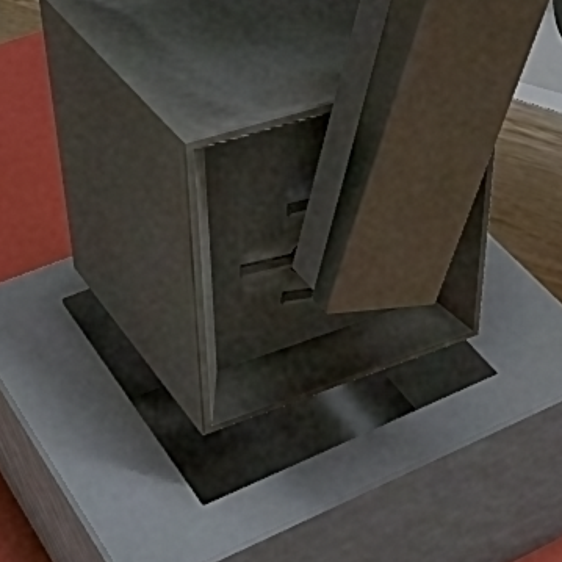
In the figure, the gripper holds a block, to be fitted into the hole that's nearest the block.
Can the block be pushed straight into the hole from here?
No. Swing the block's rear end 2 degrees to the left and 5 degrees toward the viewer, pivoting on its lower end. Then push it straight in.
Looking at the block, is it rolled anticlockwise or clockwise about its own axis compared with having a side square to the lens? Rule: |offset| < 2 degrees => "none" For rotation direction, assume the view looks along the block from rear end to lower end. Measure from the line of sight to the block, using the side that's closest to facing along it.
Anticlockwise
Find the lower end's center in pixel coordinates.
[271, 300]
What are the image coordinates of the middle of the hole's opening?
[273, 335]
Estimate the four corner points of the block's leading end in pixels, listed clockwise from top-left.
[73, 266], [326, 190], [479, 335], [203, 436]
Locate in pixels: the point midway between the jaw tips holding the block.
[255, 209]
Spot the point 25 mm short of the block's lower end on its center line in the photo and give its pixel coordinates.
[268, 181]
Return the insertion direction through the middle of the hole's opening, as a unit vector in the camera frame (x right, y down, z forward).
[0.00, 0.69, 0.72]
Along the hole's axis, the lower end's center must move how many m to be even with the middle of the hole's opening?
0.008 m
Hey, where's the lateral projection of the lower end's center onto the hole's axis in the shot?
[271, 305]
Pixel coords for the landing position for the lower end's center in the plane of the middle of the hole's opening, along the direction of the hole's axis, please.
[273, 330]
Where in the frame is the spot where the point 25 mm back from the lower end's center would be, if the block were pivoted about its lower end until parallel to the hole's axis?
[263, 189]
